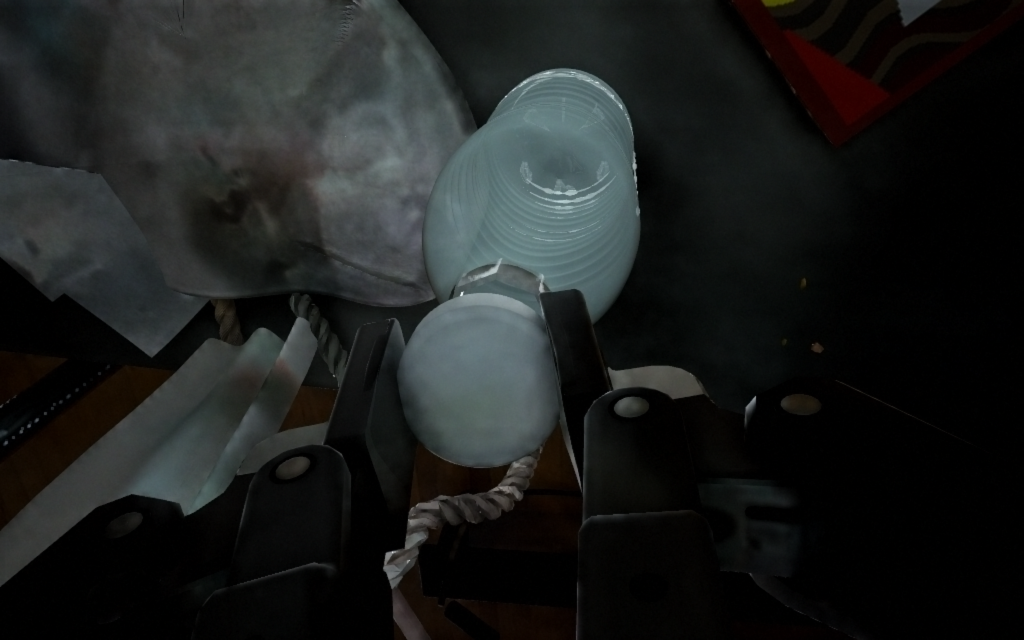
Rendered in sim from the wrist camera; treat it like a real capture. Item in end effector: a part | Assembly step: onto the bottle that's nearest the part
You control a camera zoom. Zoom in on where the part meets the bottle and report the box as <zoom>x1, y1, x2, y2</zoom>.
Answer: <zoom>340, 180, 680, 520</zoom>
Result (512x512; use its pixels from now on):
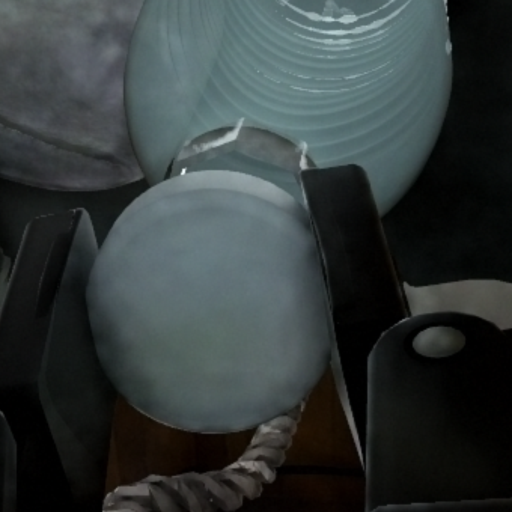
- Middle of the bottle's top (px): (239, 220)
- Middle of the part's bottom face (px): (216, 285)
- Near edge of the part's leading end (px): (250, 173)
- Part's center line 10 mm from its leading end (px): (213, 313)
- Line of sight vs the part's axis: 18°
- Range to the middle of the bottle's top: 14.8 cm
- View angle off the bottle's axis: 28°
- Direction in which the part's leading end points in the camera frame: [0.00, -0.24, 0.97]
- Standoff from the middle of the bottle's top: 21 mm
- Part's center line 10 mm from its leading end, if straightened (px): (202, 330)
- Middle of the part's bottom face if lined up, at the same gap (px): (215, 297)
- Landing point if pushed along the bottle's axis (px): (241, 209)
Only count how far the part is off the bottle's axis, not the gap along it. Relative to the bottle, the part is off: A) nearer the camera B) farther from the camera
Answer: A
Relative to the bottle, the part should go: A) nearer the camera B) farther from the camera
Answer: B
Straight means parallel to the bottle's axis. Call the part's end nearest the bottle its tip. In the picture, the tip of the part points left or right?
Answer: left
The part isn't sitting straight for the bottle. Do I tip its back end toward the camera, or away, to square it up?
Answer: Away
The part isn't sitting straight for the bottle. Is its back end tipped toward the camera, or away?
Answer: Toward
